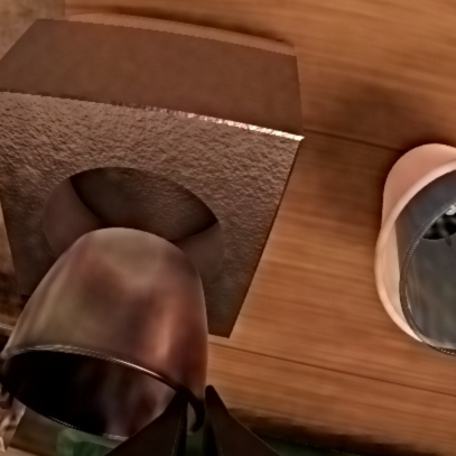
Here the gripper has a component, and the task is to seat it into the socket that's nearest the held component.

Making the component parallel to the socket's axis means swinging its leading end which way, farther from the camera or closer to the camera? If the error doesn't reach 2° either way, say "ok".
ok
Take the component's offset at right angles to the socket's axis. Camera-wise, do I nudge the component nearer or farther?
nearer
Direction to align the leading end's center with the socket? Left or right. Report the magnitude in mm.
Left, 4.2 mm
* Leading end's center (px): (133, 270)
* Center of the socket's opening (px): (131, 240)
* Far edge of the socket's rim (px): (117, 292)
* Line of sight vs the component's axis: 53.5°
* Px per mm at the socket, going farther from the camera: 1.7
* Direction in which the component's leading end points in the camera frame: [0.24, -0.79, 0.56]
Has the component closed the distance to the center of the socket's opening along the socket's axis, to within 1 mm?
No
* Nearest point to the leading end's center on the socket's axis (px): (128, 250)
